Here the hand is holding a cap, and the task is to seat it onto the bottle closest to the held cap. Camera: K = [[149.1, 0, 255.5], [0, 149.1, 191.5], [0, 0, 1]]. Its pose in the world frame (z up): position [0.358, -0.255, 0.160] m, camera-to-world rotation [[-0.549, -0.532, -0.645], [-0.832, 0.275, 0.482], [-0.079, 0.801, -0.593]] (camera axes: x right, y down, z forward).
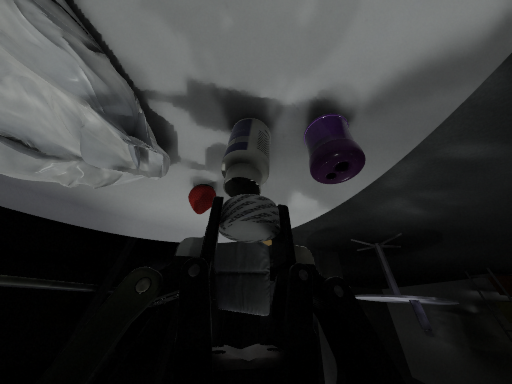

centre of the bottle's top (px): x=242, y=190
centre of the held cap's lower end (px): x=250, y=210
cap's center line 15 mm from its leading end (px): x=249, y=230
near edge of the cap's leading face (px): x=253, y=193
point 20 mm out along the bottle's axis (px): x=238, y=209
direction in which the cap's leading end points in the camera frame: [0.01, -0.78, 0.62]
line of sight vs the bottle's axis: 54 deg
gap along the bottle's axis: 26.1 mm
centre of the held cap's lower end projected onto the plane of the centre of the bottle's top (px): x=253, y=182

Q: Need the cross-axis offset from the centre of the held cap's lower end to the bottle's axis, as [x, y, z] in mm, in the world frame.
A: [-4.0, 14.7, 0.0]

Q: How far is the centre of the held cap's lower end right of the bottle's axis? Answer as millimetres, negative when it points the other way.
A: +8.5

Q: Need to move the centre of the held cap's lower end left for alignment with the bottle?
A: yes

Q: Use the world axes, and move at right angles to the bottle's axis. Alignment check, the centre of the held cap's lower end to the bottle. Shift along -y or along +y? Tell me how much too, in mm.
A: +y, 14.7 mm

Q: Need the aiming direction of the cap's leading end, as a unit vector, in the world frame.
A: [0.01, 0.08, -1.00]

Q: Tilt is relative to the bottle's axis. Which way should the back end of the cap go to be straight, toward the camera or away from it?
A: Away from the camera, by 3°.

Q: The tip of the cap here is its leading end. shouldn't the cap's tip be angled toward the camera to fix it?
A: yes

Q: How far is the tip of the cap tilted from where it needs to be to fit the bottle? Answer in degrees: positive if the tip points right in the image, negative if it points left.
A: -4°

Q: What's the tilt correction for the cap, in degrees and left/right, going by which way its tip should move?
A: 4° right

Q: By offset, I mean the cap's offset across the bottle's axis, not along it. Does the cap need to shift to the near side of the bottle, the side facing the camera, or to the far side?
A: far

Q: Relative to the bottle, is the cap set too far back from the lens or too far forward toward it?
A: Too far forward toward the lens, 12.7 mm.

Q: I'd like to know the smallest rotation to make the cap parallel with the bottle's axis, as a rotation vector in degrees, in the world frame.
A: [-5, 1, 0]
